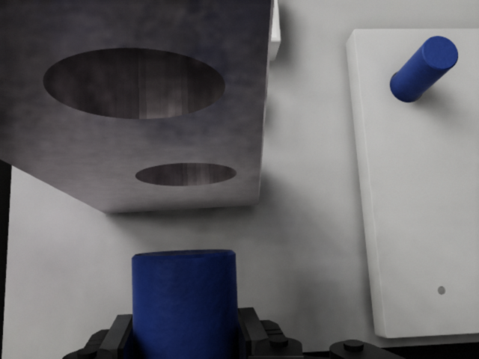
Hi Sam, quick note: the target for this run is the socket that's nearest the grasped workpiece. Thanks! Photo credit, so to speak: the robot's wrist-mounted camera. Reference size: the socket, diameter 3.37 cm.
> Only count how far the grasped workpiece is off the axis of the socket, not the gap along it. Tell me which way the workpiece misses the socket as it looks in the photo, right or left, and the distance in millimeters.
Left, 1.5 millimeters
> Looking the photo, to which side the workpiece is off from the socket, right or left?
Left
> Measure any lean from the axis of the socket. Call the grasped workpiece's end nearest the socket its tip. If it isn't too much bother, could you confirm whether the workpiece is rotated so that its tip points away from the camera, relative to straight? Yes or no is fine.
No
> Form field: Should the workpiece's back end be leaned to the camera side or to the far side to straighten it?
The back end should be leaned 7° to the camera side.
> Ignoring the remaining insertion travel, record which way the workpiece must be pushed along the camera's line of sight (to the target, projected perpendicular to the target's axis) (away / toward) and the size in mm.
Away, 2.7 mm
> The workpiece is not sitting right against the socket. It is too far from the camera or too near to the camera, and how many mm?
Too near to the camera, by 2.7 mm.
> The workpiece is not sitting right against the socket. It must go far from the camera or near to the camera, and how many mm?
Far from the camera, by 2.7 mm.
